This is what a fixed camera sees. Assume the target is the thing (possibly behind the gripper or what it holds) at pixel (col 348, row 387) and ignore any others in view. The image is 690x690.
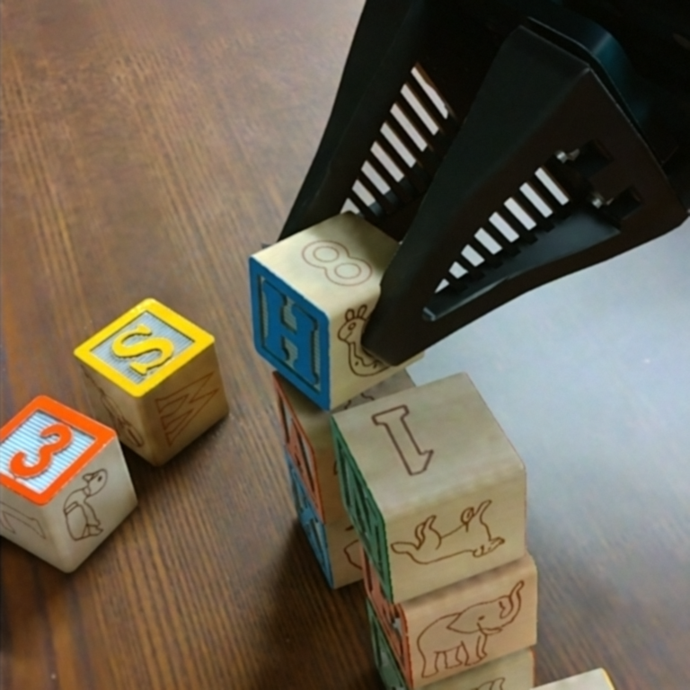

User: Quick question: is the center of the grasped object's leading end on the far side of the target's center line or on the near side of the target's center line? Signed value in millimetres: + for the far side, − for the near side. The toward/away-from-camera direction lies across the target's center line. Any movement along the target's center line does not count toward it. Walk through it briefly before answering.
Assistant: Leading end at (338, 355), target at (348, 387)
Gap along the axis ≈ 3.0 mm
Pushed straight on, it lands at (340, 364)
Its miss has a component of 23.7 px to the far side
Scale that way ≈ 2.91 px/mm
Offset = 23.7 / 2.91 = 8.1 mm
Answer: 8.1
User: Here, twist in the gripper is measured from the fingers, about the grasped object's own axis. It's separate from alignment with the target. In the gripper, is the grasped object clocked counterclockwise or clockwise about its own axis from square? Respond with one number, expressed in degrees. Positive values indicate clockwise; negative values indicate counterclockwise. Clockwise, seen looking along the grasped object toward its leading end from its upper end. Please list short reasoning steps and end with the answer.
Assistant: Across its leading end, its midline runs from (290, 382) to (385, 330)
Square in the fingers, that would run from (287, 379) to (388, 333)
So it's rolled about 5° counterclockwise
Answer: -5
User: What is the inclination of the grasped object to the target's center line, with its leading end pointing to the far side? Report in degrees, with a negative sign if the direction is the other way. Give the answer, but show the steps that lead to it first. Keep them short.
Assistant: If it were straight, the grasped object would be seen about 46° from end-on
It's seen about 49° from end-on
Its upper end leans 49 - 46 = 3° to the far side, so its leading end points to the near side
Answer: -3
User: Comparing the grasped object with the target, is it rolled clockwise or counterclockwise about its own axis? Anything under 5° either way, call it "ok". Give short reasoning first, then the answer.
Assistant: Across its leading end, its midline runs from (290, 382) to (385, 330)
Matched to the target, that would run from (281, 370) to (395, 341)
So it's rolled about 18° counterclockwise
Answer: counterclockwise
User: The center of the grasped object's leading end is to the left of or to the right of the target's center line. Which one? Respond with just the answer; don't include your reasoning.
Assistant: left
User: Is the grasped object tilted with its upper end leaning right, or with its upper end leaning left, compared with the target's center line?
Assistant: right
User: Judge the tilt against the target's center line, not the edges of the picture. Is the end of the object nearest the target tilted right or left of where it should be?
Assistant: left
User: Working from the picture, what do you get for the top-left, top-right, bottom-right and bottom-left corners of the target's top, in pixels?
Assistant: (269, 369), (382, 330), (430, 406), (310, 449)
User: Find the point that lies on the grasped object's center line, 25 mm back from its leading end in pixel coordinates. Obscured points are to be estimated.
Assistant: (338, 274)
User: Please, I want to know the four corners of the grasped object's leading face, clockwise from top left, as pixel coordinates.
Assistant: (253, 351), (347, 302), (424, 360), (329, 415)
